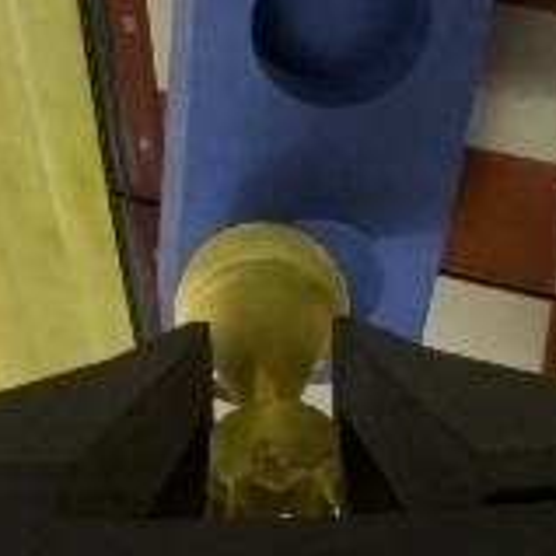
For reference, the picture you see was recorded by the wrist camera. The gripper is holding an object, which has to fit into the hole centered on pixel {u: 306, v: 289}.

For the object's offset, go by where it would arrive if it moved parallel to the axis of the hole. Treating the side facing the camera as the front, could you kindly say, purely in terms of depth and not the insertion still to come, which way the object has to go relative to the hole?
Toward the back
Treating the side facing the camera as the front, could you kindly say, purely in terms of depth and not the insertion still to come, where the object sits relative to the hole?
In front of it
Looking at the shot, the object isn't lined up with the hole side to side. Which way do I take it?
Right
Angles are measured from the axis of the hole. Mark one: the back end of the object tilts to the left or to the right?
left
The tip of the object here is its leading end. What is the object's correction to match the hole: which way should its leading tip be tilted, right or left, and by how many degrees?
Left, 6 degrees
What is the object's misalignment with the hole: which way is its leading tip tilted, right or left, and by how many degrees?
Right, 6 degrees
